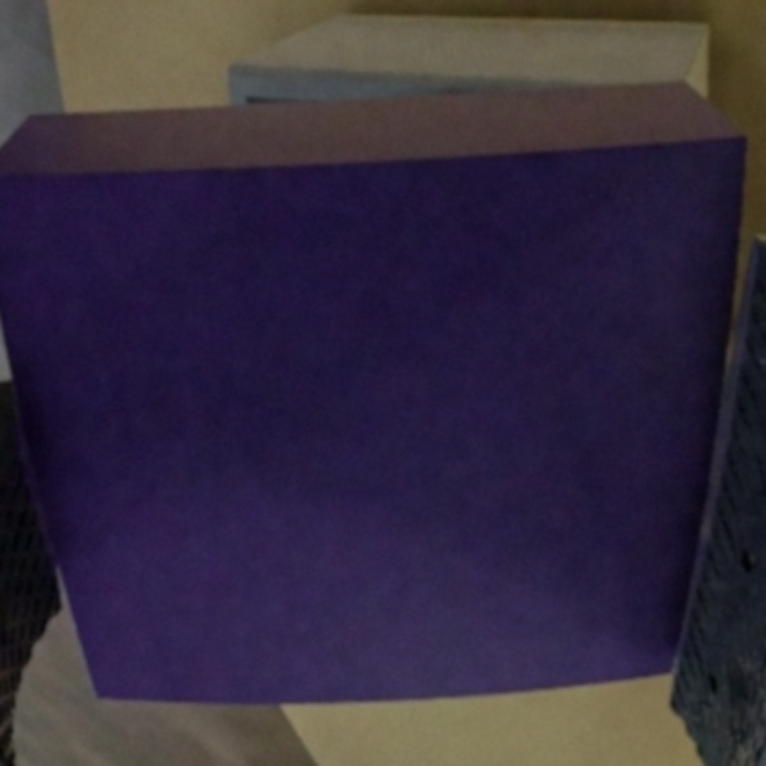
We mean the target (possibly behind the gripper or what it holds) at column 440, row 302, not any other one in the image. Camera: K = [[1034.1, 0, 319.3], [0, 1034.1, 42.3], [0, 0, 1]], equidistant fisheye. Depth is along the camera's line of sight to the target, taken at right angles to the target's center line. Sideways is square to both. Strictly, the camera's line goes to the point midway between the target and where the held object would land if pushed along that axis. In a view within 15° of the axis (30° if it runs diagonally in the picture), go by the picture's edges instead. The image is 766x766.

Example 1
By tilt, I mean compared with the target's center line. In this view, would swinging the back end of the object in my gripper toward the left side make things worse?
No
